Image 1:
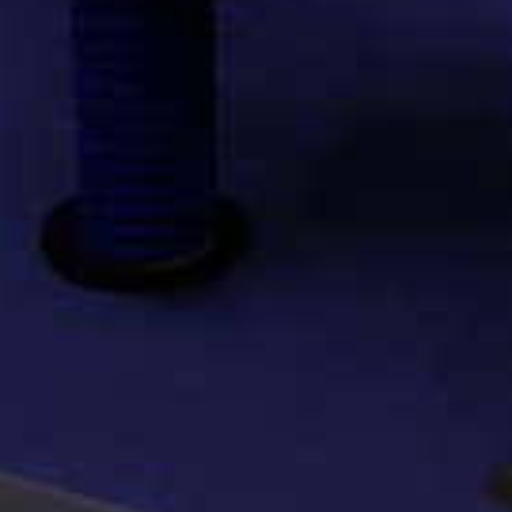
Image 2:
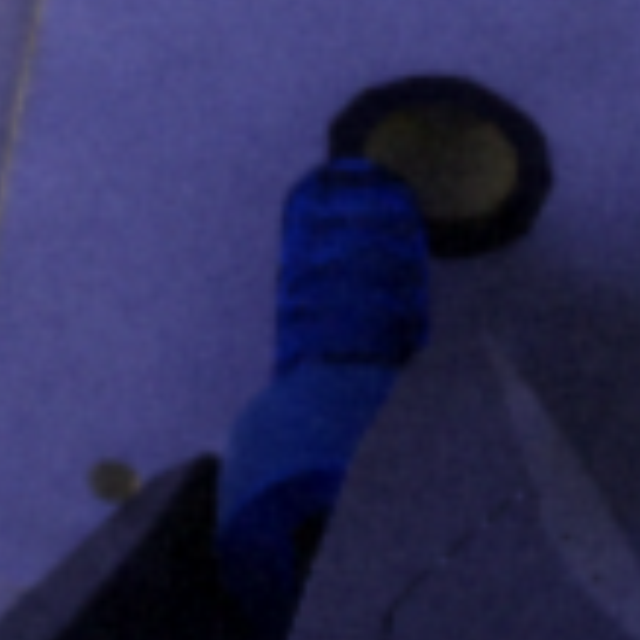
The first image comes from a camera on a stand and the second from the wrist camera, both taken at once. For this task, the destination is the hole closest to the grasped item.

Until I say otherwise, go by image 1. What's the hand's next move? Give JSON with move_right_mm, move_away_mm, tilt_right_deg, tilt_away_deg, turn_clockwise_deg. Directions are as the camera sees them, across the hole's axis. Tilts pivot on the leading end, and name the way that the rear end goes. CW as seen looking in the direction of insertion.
{"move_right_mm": -0.3, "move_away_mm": 4.7, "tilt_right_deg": 0, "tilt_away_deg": -5, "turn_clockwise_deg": 0}
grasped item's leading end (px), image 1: (148, 229)
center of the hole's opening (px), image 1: (143, 234)
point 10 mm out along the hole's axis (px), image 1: (139, 92)
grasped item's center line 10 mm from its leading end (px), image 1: (144, 75)
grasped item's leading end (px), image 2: (354, 219)
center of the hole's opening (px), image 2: (438, 167)
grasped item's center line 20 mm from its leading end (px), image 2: (349, 454)
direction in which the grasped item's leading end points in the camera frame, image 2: [0.04, -0.46, 0.89]
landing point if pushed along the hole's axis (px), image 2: (361, 182)
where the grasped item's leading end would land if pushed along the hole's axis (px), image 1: (149, 277)
